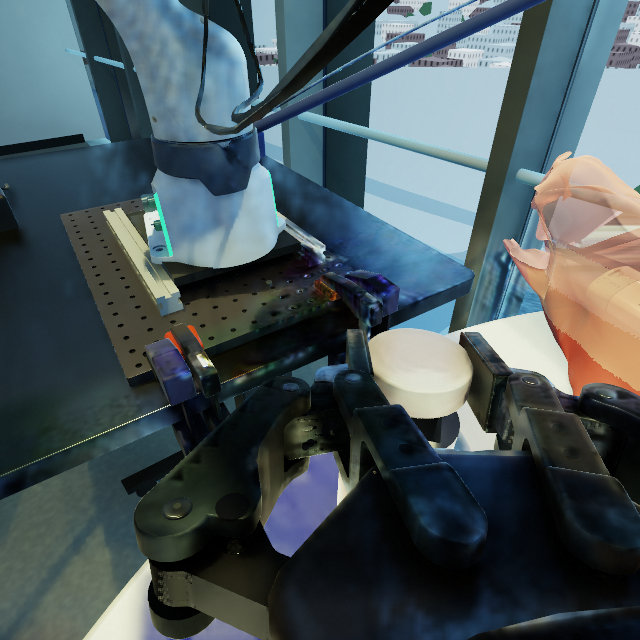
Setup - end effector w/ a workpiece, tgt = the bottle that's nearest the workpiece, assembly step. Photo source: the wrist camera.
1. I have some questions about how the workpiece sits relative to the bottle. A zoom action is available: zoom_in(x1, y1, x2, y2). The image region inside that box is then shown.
zoom_in(310, 330, 520, 540)
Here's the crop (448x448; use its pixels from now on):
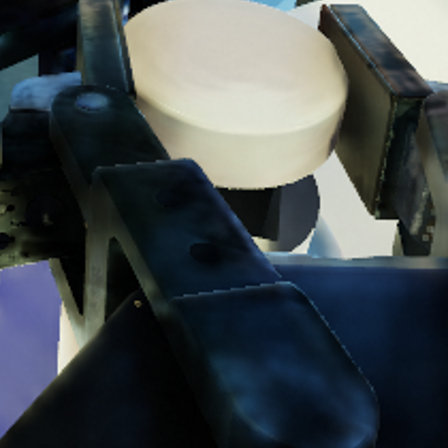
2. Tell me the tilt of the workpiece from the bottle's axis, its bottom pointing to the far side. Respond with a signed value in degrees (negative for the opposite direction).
-6
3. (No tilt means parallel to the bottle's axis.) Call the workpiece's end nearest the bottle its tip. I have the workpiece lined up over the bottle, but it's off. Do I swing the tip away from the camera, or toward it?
Away from the camera.
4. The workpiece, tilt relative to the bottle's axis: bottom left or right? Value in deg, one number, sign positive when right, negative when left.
1
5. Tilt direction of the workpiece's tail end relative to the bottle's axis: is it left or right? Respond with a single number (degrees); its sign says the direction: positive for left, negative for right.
1
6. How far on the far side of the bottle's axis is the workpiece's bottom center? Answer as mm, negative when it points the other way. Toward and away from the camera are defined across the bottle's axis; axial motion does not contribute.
3.8
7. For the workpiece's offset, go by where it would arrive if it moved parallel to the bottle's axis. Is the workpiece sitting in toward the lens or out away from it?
out
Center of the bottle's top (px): (222,182)
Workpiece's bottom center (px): (220,111)
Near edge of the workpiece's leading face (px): (203,186)
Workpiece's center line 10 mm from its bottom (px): (228,65)
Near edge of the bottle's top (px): (207,259)
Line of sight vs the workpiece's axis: 52°
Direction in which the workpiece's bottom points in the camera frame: [-0.02, 0.86, 0.51]
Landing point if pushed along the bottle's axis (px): (210,163)
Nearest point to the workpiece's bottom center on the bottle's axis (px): (234,129)
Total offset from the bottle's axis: 4.8 mm
